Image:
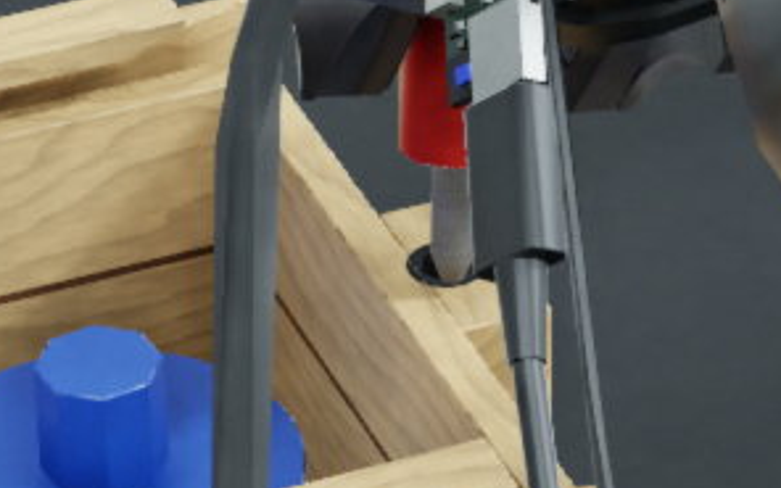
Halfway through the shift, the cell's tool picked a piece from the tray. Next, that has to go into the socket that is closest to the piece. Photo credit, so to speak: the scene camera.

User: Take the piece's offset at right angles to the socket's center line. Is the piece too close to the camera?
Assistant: Yes.

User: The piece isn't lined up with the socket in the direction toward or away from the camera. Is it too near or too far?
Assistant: Too near

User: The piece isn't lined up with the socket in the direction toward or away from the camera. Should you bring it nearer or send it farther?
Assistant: Farther

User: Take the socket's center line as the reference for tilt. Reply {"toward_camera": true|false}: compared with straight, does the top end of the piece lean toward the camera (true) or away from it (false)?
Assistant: {"toward_camera": false}

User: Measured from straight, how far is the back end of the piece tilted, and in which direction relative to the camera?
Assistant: 15°, away from the camera

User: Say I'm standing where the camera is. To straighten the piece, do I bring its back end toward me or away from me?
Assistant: Toward

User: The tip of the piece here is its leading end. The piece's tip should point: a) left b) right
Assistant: b

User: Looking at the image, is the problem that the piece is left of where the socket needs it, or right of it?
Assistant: It's right of it.
